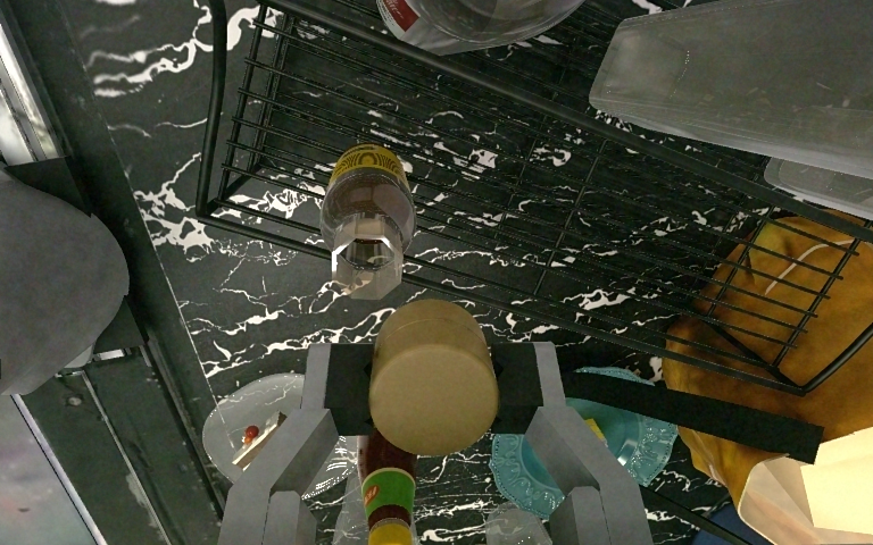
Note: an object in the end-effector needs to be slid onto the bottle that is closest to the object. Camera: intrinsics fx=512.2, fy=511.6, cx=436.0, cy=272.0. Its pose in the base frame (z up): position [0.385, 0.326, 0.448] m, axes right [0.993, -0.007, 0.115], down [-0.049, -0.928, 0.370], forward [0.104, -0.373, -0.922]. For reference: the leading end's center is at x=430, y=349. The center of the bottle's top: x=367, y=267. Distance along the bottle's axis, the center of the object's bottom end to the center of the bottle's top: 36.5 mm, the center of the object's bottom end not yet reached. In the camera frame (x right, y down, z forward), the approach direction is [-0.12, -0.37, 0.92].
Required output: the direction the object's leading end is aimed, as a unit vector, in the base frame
[0.07, -0.06, -1.00]
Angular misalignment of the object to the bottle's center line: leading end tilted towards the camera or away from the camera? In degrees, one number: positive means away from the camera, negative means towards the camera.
4
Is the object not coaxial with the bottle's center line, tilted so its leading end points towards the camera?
no
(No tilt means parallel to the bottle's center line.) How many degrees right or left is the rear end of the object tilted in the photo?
4° left.
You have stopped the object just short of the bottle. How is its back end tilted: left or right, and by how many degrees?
Left, 4°
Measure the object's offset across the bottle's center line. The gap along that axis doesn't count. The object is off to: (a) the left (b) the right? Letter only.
b
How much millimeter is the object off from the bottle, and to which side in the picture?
16 mm to the right
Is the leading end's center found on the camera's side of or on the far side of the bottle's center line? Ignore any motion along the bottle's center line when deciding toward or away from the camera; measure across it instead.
far side
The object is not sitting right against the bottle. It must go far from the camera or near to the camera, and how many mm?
Near to the camera, by 11 mm.
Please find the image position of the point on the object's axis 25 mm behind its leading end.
x=434, y=401
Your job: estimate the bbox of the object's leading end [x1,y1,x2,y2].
[375, 298, 485, 396]
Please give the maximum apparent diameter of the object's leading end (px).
110 px
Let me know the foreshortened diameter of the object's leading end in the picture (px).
98 px
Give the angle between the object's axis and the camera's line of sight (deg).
27°
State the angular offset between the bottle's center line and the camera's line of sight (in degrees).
21°
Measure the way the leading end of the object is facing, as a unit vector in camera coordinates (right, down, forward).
[-0.05, -0.32, 0.95]
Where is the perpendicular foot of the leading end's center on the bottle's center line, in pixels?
x=366, y=319
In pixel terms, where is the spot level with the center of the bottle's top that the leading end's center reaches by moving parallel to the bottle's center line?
x=419, y=293
